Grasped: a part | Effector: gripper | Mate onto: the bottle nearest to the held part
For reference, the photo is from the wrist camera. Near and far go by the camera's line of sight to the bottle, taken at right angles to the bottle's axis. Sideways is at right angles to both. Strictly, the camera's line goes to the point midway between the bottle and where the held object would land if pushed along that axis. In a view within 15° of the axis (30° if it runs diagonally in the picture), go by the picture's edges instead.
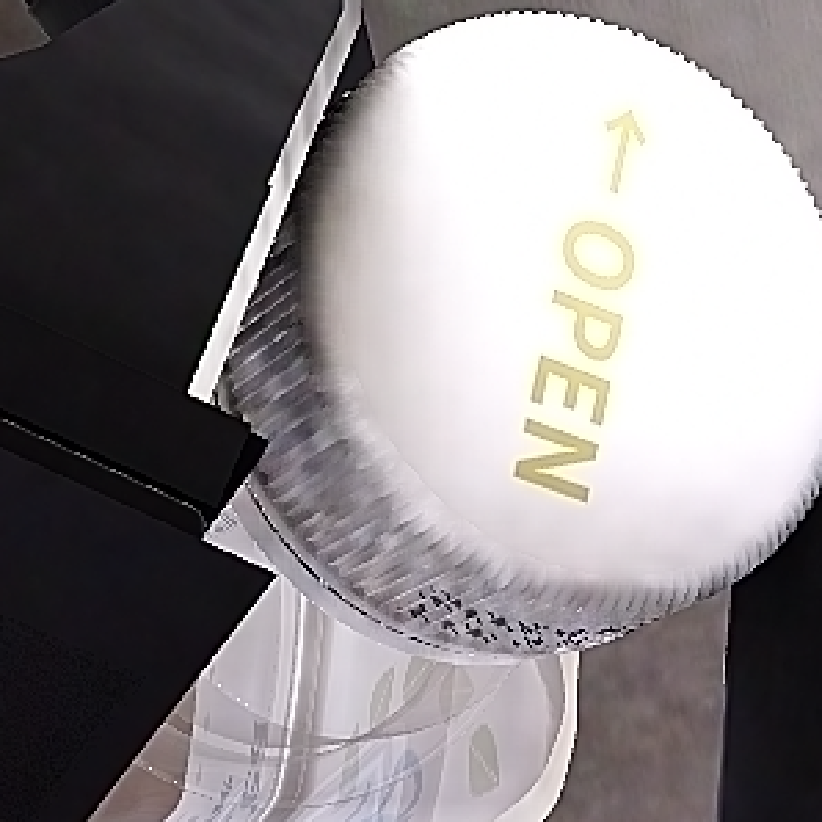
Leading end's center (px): (463, 380)
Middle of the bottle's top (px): (362, 505)
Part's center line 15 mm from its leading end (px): (596, 298)
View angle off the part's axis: 29°
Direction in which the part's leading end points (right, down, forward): [-0.46, 0.30, 0.84]
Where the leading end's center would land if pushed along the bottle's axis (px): (428, 397)
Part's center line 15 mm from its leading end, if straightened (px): (573, 327)

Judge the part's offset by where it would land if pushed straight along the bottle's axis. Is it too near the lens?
No

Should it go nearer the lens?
Yes

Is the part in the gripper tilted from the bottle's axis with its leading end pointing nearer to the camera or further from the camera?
Nearer

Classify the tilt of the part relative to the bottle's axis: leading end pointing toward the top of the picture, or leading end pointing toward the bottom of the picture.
Down

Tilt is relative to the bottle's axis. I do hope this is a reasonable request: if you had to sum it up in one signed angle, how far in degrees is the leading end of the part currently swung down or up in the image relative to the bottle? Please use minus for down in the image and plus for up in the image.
-3°
